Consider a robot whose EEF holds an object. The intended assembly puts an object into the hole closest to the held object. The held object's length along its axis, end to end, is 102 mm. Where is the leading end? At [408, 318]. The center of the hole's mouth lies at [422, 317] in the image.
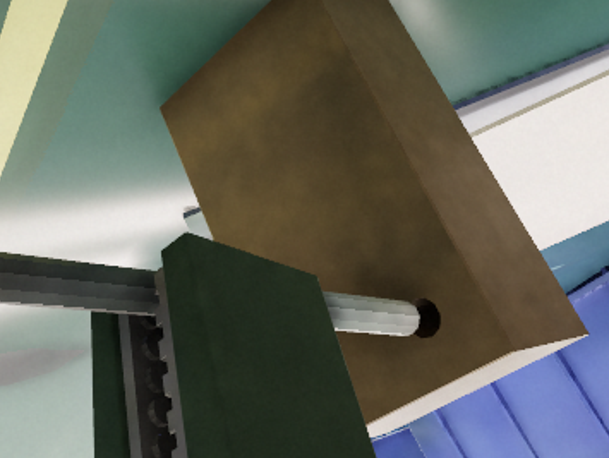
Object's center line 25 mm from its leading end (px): [310, 309]
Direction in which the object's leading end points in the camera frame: [0.74, 0.21, 0.64]
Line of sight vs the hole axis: 31°
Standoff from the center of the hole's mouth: 0.7 mm
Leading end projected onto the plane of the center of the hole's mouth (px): [410, 318]
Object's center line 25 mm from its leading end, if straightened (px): [316, 332]

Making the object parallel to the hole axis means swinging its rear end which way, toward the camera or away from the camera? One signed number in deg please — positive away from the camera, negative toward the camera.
-1

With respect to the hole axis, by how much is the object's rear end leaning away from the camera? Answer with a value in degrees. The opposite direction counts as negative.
1

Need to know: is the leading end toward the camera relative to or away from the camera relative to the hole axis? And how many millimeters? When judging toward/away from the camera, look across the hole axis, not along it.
2.2 mm away

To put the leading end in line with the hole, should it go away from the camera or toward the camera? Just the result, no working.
Toward

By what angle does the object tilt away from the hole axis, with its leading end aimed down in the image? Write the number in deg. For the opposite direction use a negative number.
8
